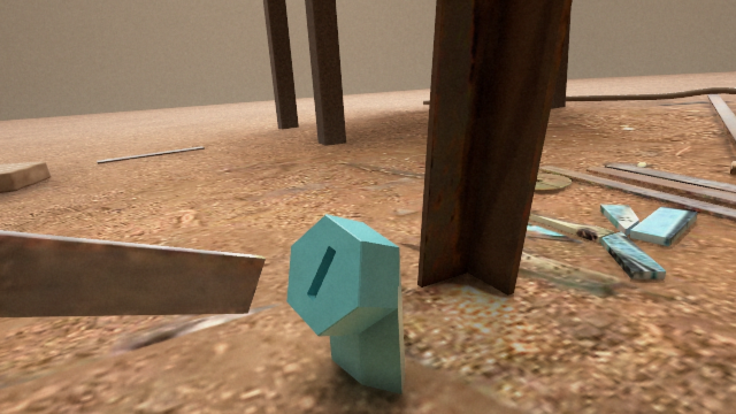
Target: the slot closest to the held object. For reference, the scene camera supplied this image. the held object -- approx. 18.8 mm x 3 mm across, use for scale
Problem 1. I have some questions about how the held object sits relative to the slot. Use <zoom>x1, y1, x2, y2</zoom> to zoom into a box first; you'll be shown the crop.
<zoom>0, 4, 410, 414</zoom>
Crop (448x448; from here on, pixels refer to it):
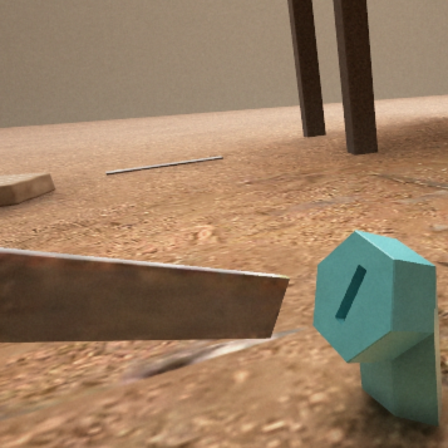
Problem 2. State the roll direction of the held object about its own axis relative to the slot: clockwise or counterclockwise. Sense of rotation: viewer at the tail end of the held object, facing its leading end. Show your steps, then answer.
Across its leading end, its midline runs from [268, 336] to [288, 276]
Matched to the slot, that would run from [267, 334] to [290, 278]
So it's rolled about 7° counterclockwise
So: counterclockwise
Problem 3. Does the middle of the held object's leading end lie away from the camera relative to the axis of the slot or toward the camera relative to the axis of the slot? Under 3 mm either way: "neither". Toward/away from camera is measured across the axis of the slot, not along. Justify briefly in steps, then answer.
Leading end at [278, 306], slot at [350, 294]
Gap along the axis ≈ 26.8 mm
Pushed straight in, it lands at [347, 310]
Its miss has a component of 1.5 px away from the camera
Scale that way ≈ 2.03 px/mm
Offset = 1.5 / 2.03 = 0.7 mm
So: neither
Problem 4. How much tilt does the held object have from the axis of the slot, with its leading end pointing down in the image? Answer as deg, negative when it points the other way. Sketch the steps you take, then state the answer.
Leading end at [278, 306]
50 mm back along its center line: [77, 298]
If it were straight, that would be at [78, 295]
The difference has a component of 3.4 px down in the image
At about 4.82 px/mm, that's 3.4 / 4.82 = 0.7 mm
Its tail end leans asin(0.7 / 50) = 1° that way, so its leading end points up in the image
So: -1
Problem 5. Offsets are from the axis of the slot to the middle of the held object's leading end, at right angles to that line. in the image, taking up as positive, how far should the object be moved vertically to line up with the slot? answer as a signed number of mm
+5.3 mm
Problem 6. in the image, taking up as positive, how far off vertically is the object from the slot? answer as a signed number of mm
-5.3 mm
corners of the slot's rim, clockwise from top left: [358, 263], [367, 270], [342, 325], [334, 317]
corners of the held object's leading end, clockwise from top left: [285, 274], [290, 278], [271, 339], [266, 334]
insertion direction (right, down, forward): [0.66, 0.18, 0.73]
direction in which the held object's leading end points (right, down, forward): [0.67, 0.16, 0.72]
